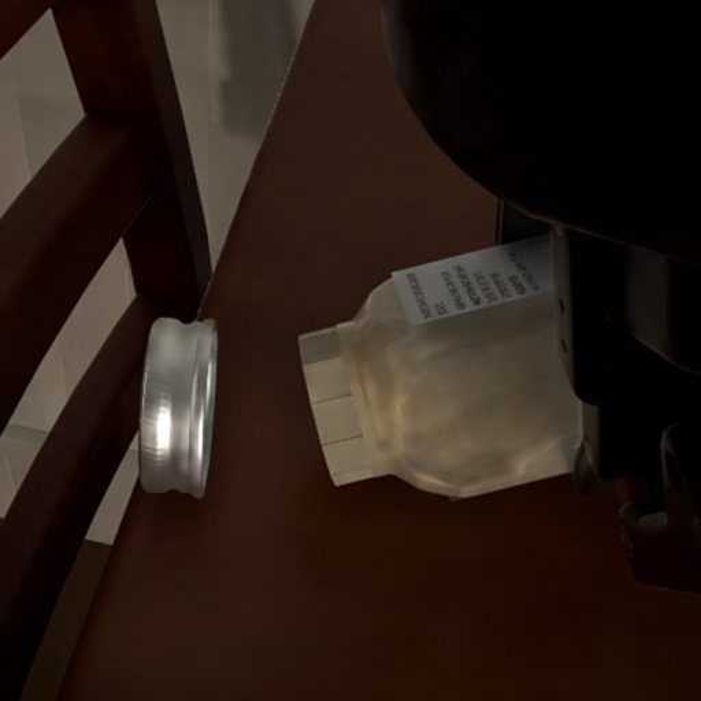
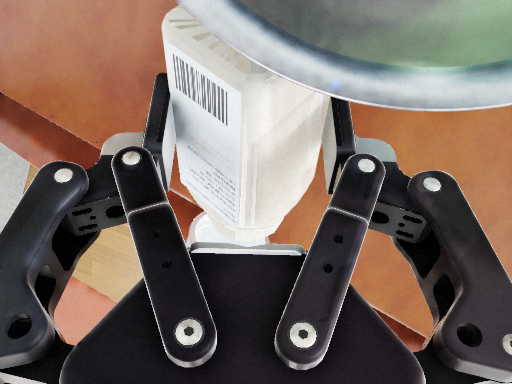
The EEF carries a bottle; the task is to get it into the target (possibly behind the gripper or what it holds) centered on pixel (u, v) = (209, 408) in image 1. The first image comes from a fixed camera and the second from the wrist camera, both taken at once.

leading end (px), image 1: (317, 410)
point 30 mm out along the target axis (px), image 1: (339, 416)
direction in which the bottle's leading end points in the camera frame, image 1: [-0.97, 0.24, 0.01]
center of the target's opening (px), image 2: (230, 237)
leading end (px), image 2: (245, 208)
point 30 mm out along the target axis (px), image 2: (248, 193)
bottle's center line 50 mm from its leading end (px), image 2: (249, 132)
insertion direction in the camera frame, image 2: [-0.29, 0.71, 0.64]
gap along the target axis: 24.5 mm
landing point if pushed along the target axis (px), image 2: (231, 244)
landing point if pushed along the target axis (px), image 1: (208, 403)
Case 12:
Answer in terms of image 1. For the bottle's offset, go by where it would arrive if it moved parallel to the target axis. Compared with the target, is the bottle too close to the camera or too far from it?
Too close
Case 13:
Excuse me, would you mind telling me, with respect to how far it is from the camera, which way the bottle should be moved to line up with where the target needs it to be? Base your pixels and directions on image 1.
Farther from the camera
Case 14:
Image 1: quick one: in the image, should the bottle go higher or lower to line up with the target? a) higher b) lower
b
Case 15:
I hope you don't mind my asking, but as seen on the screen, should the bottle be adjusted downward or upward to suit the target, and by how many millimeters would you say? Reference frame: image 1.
Downward, 1.1 mm
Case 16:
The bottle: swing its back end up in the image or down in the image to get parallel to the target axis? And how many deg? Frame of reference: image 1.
down, 18 degrees
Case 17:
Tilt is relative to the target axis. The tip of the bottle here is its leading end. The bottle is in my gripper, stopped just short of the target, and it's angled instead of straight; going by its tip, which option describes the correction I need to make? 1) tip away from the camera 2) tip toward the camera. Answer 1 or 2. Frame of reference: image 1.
2
